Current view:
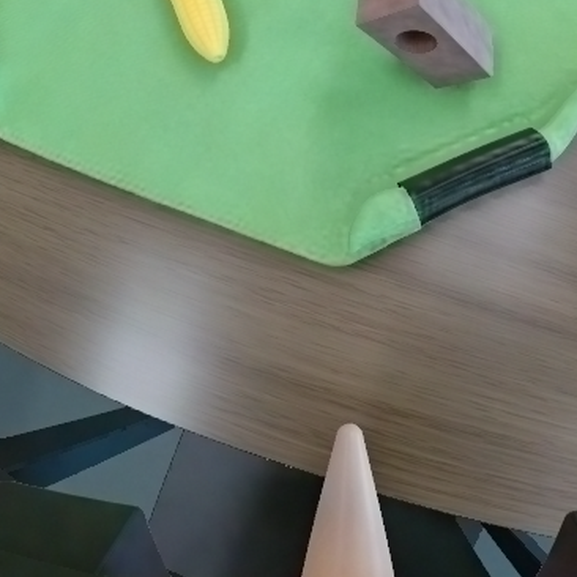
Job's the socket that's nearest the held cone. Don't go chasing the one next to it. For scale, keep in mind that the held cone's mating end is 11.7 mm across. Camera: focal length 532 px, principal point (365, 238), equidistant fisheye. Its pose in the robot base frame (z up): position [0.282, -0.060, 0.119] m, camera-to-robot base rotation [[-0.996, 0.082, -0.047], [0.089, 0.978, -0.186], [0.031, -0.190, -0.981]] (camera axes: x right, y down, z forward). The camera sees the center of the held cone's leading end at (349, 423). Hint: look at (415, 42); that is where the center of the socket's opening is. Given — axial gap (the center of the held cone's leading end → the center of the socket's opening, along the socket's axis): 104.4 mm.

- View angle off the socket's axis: 57.4°
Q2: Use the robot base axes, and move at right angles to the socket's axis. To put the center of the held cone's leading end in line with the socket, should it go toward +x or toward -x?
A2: -x
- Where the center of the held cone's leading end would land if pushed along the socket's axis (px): (387, 38)
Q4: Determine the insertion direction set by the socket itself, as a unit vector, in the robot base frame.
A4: [-0.19, -0.98, 0.00]
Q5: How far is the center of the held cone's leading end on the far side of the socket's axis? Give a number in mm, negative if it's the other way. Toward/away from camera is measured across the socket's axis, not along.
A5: -1
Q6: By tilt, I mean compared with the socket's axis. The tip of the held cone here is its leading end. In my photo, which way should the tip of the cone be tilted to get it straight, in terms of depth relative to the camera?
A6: Away from the camera
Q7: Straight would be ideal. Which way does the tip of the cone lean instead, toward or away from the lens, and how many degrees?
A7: Toward the lens, 6.0°
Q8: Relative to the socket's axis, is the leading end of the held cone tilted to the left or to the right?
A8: Left
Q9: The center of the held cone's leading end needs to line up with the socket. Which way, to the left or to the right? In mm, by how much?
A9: 8 mm right
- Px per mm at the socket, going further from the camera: 1.8
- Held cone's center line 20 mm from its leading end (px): (348, 498)
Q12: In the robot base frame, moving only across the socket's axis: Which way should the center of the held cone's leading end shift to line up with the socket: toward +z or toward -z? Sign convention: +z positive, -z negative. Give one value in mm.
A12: 0
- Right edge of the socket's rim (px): (437, 44)
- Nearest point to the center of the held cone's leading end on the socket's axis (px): (382, 426)
